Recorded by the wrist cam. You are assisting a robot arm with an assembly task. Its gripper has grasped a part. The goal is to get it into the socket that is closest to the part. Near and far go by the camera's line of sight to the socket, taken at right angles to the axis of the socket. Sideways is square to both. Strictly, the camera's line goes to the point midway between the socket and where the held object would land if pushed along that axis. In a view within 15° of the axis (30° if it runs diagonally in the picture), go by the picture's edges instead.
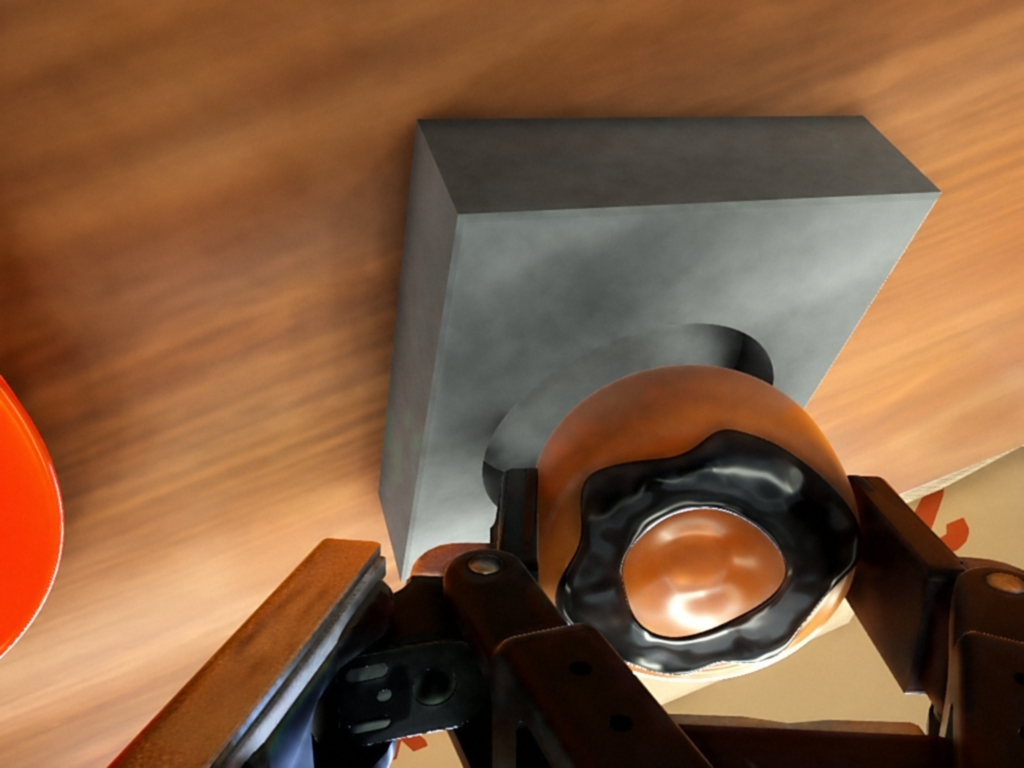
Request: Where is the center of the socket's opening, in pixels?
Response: (630, 436)

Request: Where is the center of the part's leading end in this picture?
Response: (678, 491)

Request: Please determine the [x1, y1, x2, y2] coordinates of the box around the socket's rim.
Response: [482, 323, 773, 526]

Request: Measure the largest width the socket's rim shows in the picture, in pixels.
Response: 313

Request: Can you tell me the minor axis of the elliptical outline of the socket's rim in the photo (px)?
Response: 166

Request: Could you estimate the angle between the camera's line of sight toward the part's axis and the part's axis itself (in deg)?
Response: 34

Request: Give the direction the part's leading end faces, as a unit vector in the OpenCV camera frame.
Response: [0.04, -0.44, 0.90]

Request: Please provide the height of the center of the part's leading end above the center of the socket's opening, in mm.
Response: 15.3

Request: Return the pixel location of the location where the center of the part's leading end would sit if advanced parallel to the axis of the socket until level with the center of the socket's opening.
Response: (648, 433)

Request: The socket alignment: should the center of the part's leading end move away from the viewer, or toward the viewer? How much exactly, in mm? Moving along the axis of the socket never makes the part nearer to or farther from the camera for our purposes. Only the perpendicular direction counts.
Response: 2.1 mm toward

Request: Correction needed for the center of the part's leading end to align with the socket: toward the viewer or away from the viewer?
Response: toward

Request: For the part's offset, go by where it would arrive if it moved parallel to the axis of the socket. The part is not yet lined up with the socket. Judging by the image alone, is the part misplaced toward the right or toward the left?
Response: Toward the right

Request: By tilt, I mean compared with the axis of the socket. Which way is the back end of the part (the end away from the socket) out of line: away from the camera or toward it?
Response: Toward it
